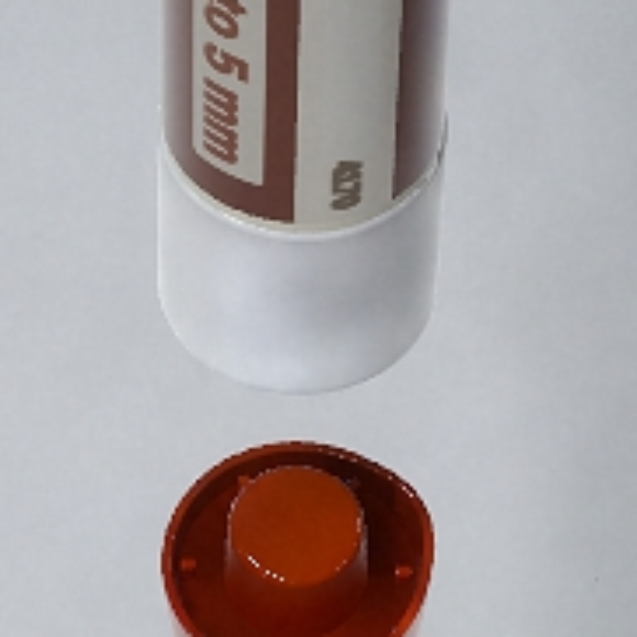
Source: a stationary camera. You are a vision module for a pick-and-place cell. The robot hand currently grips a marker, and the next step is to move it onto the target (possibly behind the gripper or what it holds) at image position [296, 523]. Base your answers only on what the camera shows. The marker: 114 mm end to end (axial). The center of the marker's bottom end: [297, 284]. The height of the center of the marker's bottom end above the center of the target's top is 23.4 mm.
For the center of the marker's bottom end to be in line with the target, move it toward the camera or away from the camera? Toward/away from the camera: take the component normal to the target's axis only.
Toward

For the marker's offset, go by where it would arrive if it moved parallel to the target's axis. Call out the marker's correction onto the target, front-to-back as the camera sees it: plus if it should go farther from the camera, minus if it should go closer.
-5.1 mm

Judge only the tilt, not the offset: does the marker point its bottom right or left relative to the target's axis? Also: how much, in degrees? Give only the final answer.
1° left

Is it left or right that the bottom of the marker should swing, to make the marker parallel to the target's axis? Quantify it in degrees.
1° right

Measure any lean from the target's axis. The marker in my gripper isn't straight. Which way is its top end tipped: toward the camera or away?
Away from the camera.

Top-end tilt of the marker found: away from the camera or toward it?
The top end is tilted 8° away from the camera.
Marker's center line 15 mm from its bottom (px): [302, 136]
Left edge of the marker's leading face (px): [157, 282]
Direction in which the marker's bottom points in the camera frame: [-0.04, 0.56, 0.83]
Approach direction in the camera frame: [-0.03, 0.45, 0.90]
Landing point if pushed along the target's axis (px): [296, 454]
